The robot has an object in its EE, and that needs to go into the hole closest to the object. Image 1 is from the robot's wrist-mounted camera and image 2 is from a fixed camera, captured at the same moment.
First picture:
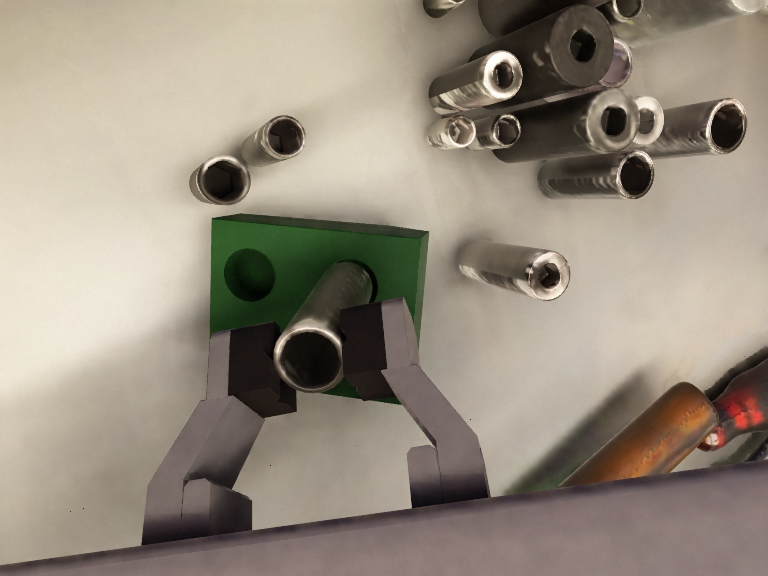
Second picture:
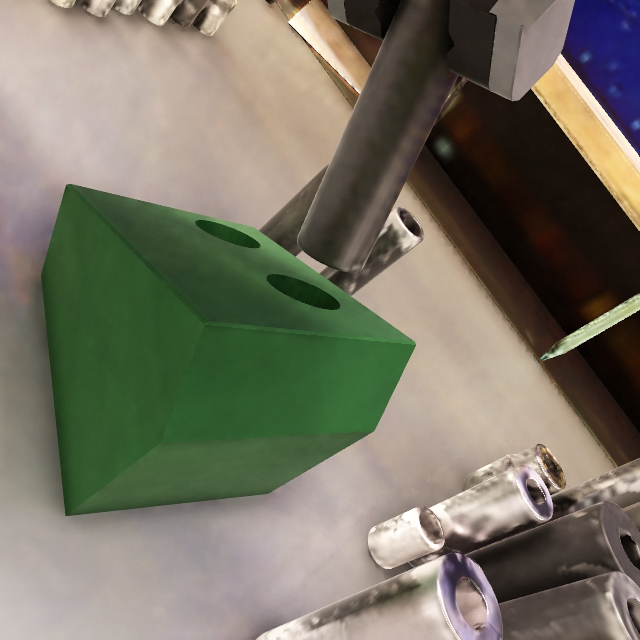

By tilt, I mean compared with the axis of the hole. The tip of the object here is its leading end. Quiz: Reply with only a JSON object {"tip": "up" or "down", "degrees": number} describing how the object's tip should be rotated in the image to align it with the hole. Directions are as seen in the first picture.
{"tip": "down", "degrees": 4}
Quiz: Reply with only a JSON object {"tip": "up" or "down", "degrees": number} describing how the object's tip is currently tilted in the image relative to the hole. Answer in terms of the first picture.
{"tip": "up", "degrees": 4}
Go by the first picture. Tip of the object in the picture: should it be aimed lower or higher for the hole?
lower
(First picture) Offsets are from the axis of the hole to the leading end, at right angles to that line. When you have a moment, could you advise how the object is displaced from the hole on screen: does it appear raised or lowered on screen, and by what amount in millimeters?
Raised, 2 mm
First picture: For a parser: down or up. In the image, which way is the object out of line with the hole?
up
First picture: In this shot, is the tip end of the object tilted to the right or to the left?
It's tilted to the left.
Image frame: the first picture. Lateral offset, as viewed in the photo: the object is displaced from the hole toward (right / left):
Right
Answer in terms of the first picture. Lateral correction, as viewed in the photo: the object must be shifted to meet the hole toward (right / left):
Left
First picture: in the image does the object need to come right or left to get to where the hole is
left
